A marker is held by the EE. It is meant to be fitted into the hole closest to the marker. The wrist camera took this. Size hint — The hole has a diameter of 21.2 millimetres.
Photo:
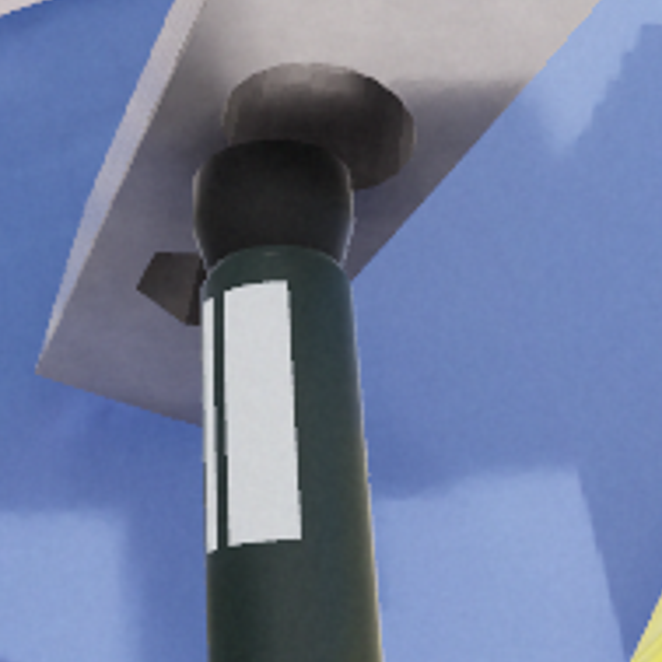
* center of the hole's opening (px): (318, 132)
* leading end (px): (271, 169)
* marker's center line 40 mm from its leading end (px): (287, 521)
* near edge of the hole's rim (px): (331, 63)
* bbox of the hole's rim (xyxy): [222, 63, 414, 193]
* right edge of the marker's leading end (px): (342, 170)
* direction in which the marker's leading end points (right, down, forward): [-0.06, -0.82, 0.56]
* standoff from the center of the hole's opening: 1 mm
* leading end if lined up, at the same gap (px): (316, 141)
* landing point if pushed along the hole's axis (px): (273, 160)

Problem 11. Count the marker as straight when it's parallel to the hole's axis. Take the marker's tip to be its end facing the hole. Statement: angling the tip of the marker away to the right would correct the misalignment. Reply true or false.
true

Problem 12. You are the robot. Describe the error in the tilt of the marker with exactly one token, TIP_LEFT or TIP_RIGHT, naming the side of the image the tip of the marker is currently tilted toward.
TIP_LEFT

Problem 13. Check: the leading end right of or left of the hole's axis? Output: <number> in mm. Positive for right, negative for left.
-4

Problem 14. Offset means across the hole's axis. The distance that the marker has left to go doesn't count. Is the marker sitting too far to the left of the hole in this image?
Yes

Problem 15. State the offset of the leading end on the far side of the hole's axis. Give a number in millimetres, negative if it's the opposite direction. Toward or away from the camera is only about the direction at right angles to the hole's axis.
6

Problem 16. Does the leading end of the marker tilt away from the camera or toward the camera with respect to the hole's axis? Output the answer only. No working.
toward

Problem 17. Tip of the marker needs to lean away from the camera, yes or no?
Yes
